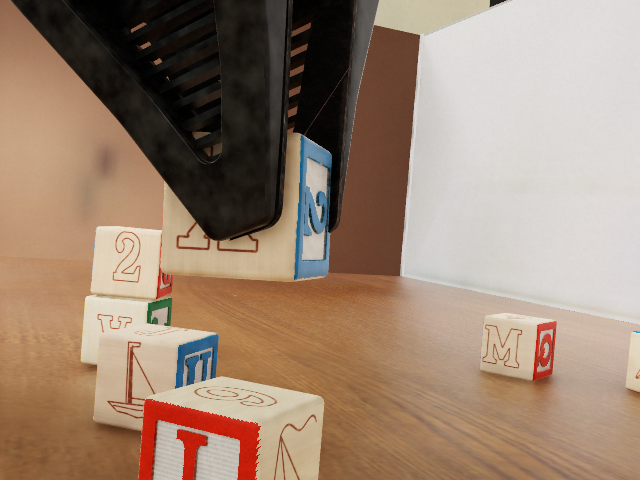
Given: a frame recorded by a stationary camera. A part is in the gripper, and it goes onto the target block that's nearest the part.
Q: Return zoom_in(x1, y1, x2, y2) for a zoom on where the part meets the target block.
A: zoom_in(50, 130, 380, 460)
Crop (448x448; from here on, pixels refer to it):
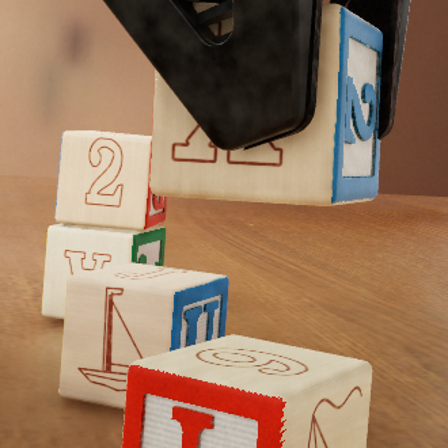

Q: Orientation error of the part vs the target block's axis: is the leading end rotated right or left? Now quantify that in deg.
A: 2° right

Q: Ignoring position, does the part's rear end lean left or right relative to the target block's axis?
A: Left

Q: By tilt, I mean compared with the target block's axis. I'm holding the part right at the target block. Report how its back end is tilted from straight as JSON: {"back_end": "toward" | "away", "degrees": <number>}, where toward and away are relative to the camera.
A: {"back_end": "away", "degrees": 2}

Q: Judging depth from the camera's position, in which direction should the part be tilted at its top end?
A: Toward the camera's position

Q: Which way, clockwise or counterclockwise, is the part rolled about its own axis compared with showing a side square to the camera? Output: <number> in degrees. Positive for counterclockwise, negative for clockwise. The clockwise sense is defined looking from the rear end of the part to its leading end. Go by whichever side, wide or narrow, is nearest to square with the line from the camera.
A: -19

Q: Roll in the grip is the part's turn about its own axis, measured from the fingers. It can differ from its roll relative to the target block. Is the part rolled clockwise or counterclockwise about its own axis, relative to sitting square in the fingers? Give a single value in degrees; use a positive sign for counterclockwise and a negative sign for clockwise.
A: 12

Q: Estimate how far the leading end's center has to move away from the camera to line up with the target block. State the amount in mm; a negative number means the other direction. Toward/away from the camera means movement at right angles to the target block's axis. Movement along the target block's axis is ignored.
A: 0.3

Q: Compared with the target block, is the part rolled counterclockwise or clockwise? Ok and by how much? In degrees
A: 13° counterclockwise

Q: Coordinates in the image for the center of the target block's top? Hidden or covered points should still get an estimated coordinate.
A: [255, 360]

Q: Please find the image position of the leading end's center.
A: [270, 198]

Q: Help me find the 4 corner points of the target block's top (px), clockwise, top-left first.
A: [124, 360], [231, 331], [375, 360], [286, 397]

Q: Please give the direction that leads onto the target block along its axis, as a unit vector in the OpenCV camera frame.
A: [-0.08, 1.00, 0.02]

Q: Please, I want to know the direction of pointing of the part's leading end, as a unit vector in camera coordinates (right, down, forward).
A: [-0.05, 1.00, -0.01]

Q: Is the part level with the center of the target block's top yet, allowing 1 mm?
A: No

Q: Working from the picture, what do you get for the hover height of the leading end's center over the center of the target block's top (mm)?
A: 27.1

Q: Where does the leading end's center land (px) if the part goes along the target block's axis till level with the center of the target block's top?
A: [257, 361]

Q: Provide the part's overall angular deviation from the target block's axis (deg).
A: 3
